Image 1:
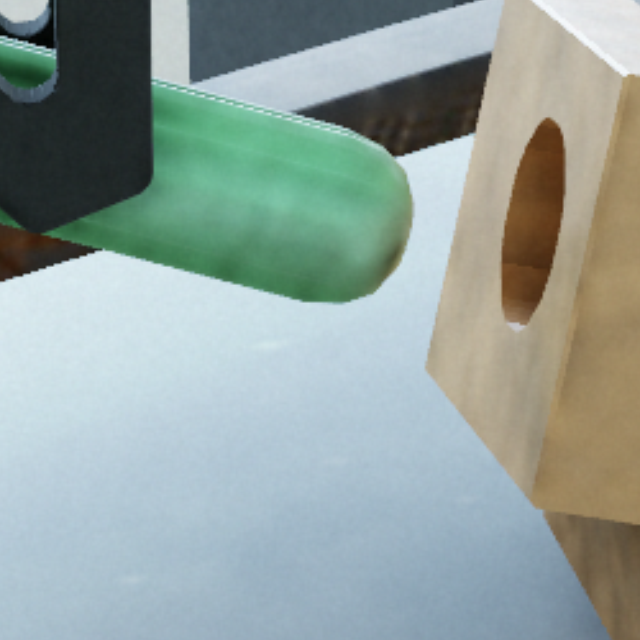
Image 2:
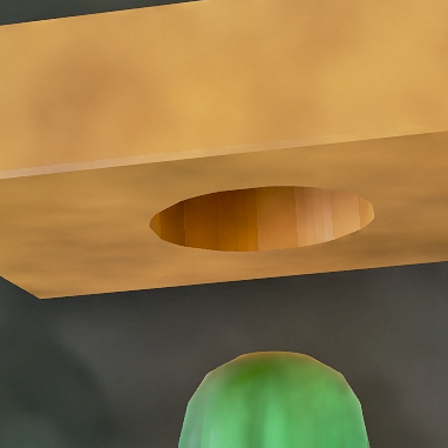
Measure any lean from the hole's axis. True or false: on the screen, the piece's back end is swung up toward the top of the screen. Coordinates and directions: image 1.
True
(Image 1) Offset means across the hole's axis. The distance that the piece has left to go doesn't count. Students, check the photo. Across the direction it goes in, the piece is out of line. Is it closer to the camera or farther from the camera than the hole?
Farther
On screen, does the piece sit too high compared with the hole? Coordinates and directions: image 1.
No
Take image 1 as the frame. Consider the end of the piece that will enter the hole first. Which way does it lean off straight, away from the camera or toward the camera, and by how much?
Toward the camera, 2°
